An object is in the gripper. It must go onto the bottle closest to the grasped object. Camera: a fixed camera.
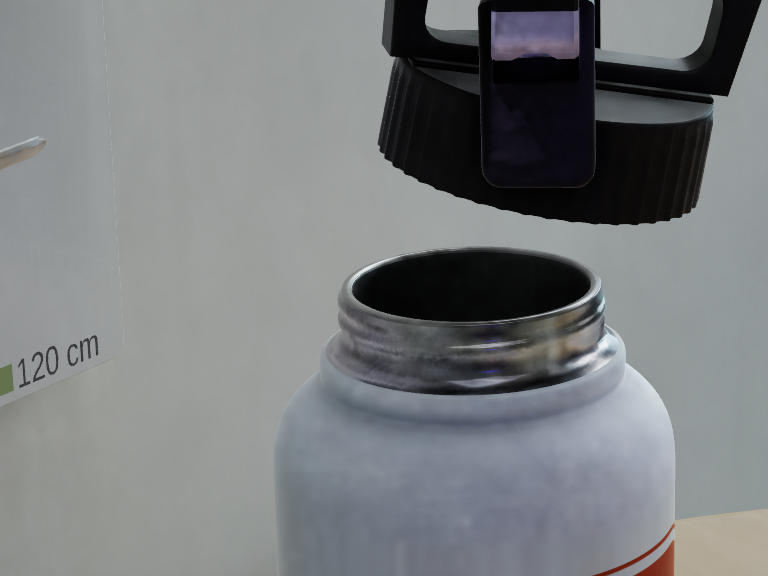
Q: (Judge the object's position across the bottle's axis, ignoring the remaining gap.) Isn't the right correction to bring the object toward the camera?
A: No
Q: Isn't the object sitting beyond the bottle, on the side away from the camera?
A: No
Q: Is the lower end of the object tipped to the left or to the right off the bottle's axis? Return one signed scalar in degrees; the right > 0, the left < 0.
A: -11
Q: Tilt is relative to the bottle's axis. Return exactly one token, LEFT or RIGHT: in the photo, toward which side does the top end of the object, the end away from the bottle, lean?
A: RIGHT
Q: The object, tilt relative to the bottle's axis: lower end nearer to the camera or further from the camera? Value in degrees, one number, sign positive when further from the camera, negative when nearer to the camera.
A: 1
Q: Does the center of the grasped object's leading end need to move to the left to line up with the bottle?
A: Yes
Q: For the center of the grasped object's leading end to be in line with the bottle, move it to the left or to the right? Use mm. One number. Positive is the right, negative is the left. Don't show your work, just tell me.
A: -14.7
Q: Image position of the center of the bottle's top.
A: [470, 282]
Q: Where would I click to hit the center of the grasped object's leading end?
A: [537, 171]
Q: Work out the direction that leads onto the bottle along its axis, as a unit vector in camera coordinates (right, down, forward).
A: [0.03, 0.95, 0.30]
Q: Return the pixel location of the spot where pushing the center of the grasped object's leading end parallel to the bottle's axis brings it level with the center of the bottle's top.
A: [538, 300]
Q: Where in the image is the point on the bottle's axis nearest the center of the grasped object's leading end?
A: [468, 156]
